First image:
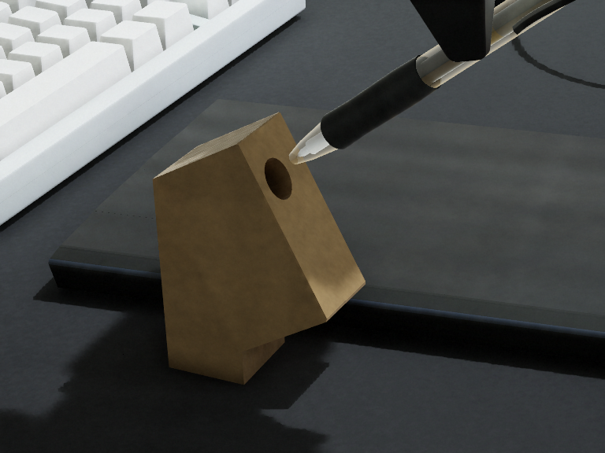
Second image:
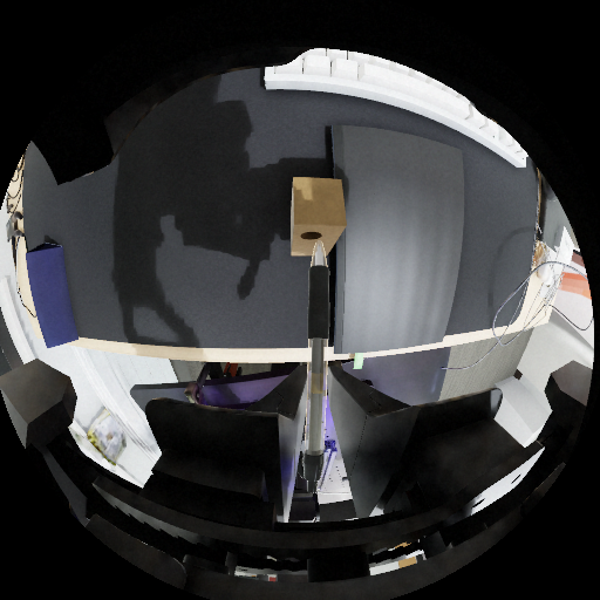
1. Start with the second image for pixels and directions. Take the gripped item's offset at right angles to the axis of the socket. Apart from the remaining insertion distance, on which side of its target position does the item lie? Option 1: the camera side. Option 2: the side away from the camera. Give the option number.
1
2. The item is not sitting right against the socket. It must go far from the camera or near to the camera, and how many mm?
Far from the camera, by 2.5 mm.
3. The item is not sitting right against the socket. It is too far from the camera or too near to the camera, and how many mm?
Too near to the camera, by 2.5 mm.
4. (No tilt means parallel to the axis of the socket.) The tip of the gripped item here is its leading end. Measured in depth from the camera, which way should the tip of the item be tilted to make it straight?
Toward the camera
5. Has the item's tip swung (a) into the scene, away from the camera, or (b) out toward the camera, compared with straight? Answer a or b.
a
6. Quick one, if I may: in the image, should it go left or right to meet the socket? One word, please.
left
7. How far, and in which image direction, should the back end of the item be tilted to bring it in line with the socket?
2° to the right
